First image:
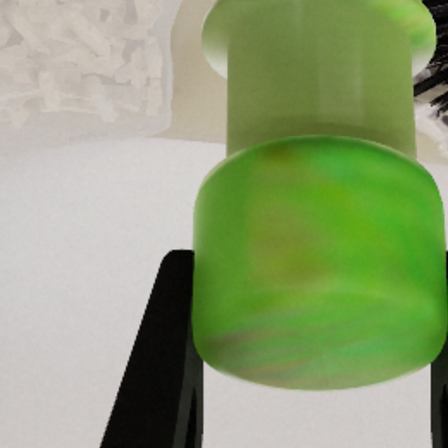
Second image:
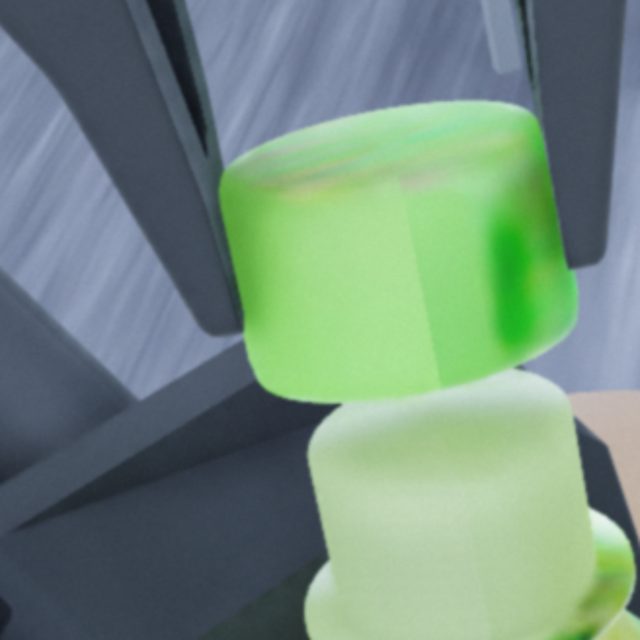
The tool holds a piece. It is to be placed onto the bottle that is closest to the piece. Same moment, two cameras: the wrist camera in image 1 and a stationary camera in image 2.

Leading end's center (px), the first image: (319, 205)
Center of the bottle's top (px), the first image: (322, 162)
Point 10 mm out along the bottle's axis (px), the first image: (322, 236)
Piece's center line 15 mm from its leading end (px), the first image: (320, 316)
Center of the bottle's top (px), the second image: (439, 430)
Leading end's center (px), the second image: (417, 342)
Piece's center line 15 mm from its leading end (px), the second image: (385, 185)
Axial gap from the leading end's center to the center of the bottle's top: 7.3 mm
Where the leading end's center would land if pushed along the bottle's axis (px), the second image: (432, 411)
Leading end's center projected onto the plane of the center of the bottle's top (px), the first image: (318, 150)
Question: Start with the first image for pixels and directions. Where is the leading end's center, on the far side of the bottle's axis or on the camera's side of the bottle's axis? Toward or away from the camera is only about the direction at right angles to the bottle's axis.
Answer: Camera's side
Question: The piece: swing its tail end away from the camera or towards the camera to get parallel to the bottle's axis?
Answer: Away
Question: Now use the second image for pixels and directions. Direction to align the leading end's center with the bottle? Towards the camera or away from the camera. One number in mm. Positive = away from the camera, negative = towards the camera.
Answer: -3.7
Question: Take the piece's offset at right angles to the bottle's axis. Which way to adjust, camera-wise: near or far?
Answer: Near.
